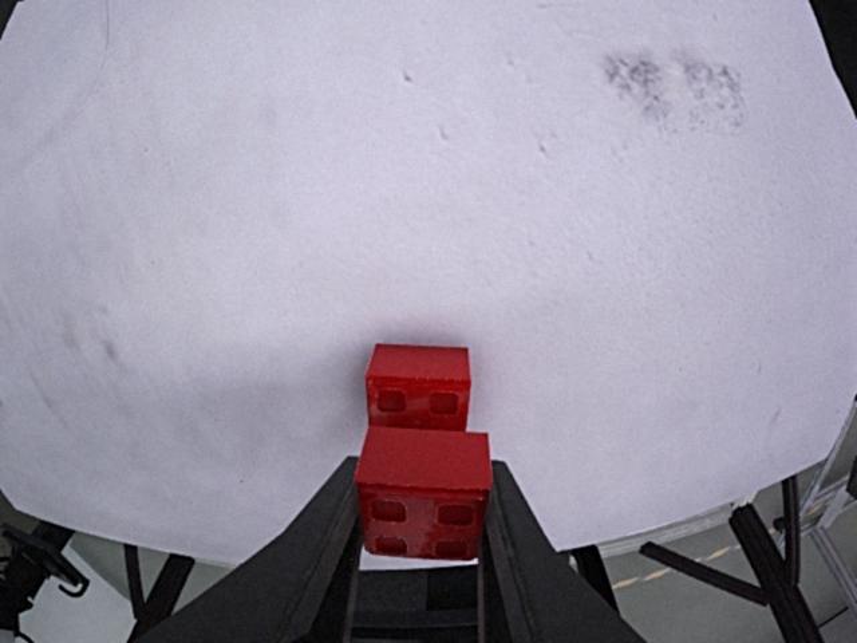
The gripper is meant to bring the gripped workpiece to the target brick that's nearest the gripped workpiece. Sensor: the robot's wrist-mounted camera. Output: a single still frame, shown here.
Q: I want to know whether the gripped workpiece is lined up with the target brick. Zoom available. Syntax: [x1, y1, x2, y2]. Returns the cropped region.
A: [310, 350, 530, 570]
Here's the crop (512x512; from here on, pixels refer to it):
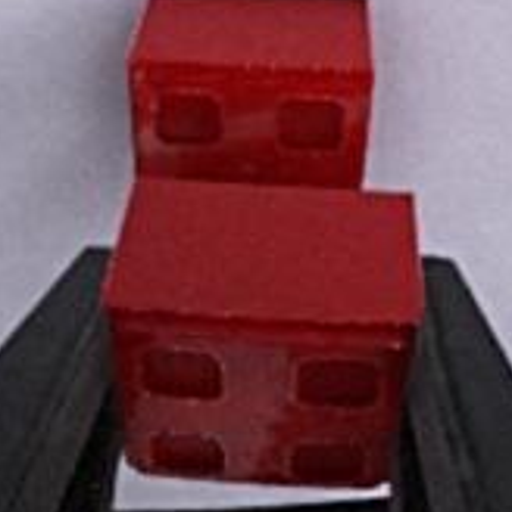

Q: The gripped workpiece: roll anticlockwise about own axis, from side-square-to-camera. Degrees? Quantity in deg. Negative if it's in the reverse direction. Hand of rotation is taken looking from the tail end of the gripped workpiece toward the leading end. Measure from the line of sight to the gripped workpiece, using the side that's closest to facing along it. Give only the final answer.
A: 2.1

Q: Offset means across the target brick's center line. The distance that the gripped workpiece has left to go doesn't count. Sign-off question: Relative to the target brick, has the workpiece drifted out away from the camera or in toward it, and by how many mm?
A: Out away from the camera, 3 mm

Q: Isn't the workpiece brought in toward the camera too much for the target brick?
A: No

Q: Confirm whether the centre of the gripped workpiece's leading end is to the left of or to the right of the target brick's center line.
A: Right

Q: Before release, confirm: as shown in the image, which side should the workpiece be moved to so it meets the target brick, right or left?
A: Left

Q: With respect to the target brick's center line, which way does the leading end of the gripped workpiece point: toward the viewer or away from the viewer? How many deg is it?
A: Toward, 0.8 degrees

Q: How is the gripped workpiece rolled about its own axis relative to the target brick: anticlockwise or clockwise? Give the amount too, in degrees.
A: Anticlockwise, 0.2 degrees
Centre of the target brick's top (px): [247, 169]
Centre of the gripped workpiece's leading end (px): [270, 279]
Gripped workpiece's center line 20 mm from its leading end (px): [258, 415]
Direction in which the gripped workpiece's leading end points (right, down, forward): [0.06, -0.45, 0.89]
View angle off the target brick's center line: 40.4 degrees
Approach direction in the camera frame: [0.04, -0.43, 0.90]
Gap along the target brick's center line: 17 mm
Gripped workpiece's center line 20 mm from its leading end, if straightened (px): [261, 414]
